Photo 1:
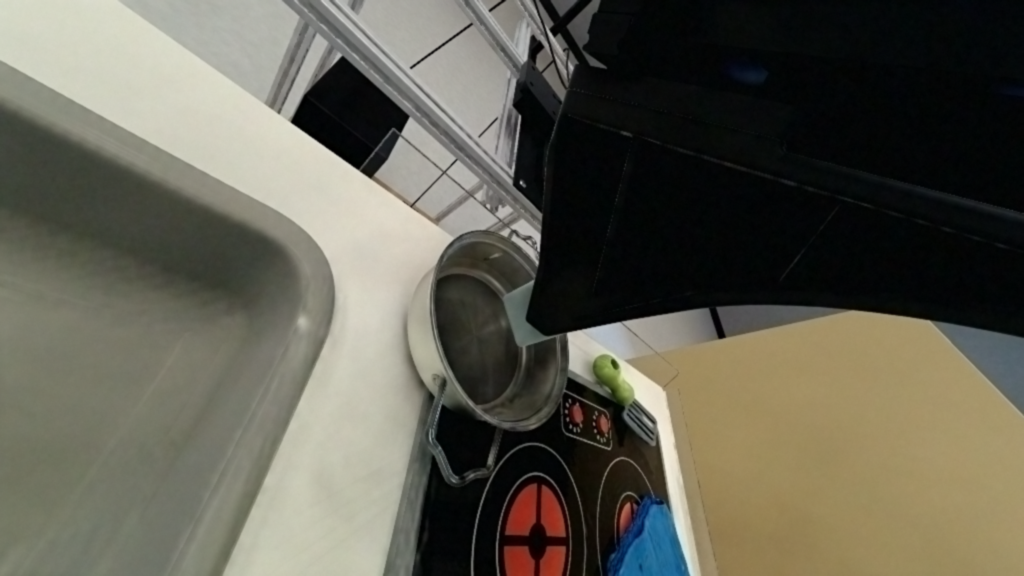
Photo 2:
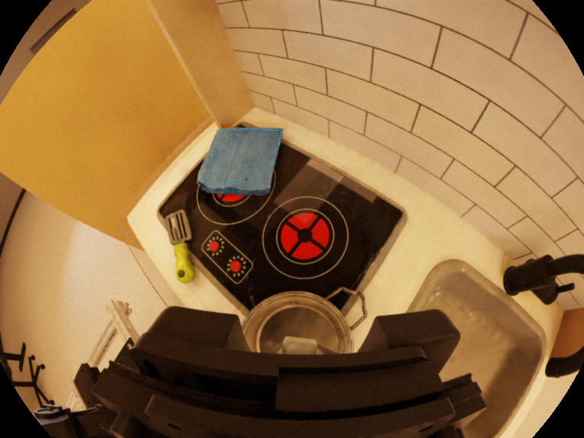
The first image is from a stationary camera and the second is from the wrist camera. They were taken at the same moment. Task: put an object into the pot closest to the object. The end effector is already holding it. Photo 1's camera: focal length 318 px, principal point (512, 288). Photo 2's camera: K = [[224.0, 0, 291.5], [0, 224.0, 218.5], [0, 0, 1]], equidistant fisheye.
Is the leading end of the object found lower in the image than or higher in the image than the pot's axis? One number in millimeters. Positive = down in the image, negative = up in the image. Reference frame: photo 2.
0
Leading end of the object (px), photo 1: (525, 318)
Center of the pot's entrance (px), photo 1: (513, 321)
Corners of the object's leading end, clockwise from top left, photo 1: (499, 296), (533, 291), (549, 338), (516, 349)
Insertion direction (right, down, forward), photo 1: [-0.73, 0.34, 0.59]
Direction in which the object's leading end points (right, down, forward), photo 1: [-0.65, 0.35, 0.67]
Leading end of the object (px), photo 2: (298, 352)
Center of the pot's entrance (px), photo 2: (293, 349)
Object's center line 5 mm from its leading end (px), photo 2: (298, 353)
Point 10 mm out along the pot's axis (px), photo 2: (291, 351)
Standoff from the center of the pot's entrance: 13 mm
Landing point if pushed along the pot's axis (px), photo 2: (300, 349)
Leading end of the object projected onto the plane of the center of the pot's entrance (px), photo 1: (506, 325)
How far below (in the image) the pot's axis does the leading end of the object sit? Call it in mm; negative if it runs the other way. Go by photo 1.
0
